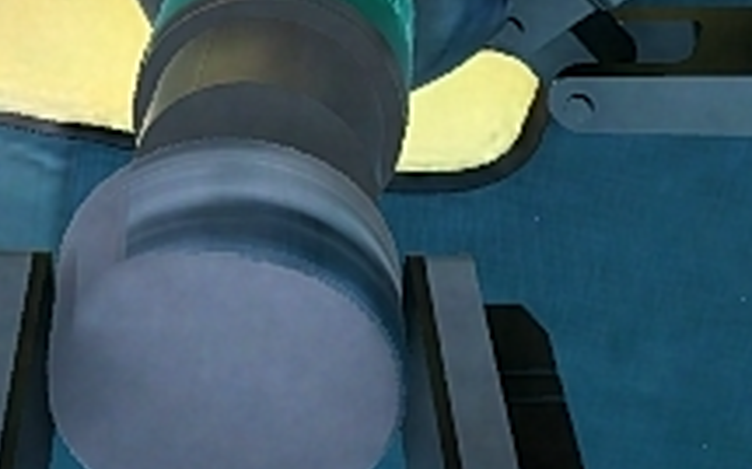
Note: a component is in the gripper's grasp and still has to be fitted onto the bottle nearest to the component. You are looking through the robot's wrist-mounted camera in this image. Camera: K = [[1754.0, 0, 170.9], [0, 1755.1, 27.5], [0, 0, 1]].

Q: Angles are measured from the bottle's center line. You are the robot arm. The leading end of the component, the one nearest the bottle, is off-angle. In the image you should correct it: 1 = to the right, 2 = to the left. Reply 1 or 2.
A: 1
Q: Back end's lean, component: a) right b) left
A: a
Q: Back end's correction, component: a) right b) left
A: b
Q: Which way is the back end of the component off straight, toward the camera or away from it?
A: Away from the camera, by 3°.
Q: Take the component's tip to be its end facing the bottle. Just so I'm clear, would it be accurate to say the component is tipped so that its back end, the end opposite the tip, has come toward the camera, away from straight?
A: No
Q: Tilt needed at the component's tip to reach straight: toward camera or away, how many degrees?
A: Away, 3°
